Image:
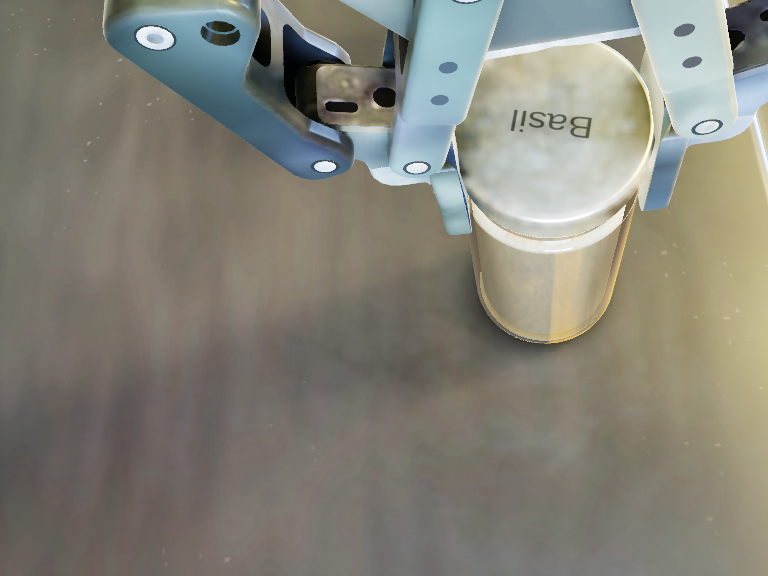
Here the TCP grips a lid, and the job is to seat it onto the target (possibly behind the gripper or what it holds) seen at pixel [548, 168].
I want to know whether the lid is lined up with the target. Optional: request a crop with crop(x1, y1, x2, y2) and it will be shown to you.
crop(340, 0, 680, 340)
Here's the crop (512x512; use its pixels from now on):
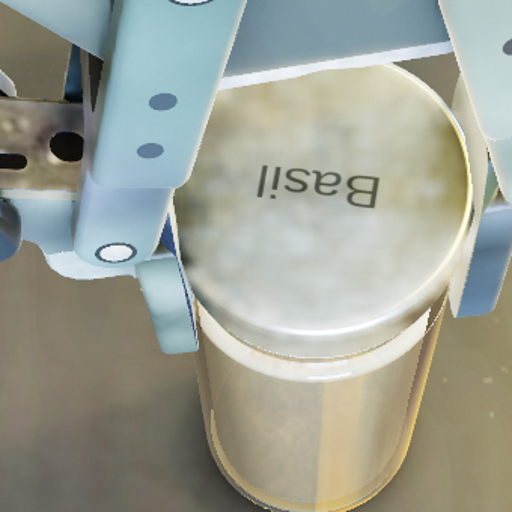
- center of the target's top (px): [314, 252]
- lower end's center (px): [316, 222]
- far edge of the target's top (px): [319, 141]
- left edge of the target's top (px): [182, 251]
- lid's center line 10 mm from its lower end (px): [317, 197]
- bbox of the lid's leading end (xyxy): [175, 90, 465, 359]
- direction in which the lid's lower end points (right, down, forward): [0.20, 0.20, 0.96]
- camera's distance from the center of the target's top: 19.9 cm
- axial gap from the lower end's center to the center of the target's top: 8.8 mm
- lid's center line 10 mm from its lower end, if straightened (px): [318, 186]
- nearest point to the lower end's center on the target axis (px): [315, 224]
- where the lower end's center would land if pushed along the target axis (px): [315, 251]

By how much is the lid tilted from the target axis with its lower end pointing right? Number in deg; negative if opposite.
1

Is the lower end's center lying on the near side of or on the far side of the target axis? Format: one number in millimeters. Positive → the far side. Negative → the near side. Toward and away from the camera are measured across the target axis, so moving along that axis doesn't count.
0.4

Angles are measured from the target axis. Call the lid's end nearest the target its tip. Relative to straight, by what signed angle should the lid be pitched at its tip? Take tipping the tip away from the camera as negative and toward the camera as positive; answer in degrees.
+10°
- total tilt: 10°
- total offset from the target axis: 0.4 mm
